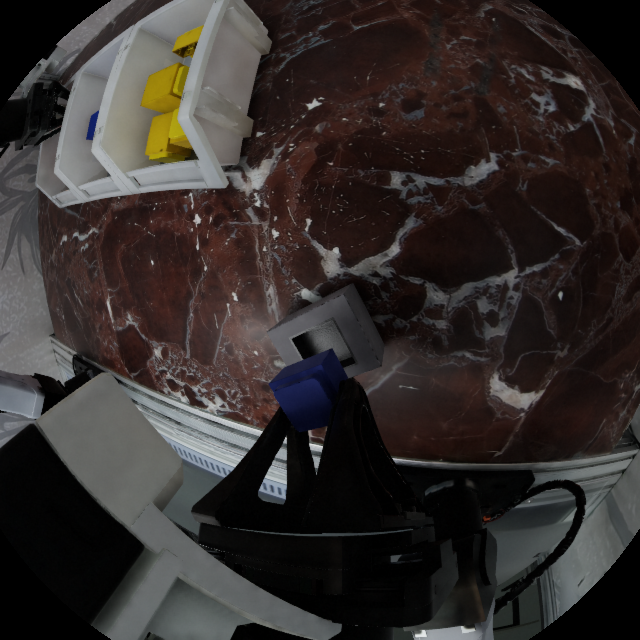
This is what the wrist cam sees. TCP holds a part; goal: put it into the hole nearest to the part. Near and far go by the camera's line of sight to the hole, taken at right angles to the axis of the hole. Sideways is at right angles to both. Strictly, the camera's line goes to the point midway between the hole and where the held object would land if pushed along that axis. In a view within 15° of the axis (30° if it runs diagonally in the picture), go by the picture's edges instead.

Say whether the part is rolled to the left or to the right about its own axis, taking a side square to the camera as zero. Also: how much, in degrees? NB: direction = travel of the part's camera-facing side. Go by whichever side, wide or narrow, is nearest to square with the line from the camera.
right, 35°
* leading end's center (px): (320, 383)
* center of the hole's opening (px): (322, 350)
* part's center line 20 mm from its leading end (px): (308, 402)
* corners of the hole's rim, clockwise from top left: (291, 338), (332, 319), (355, 363), (314, 378)
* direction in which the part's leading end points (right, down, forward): [0.29, -0.28, 0.91]
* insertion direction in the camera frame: [0.28, -0.31, 0.91]
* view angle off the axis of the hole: 30°
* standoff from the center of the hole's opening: 37 mm
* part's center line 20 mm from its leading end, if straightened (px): (309, 404)
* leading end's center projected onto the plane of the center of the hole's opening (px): (336, 354)
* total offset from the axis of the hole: 9 mm
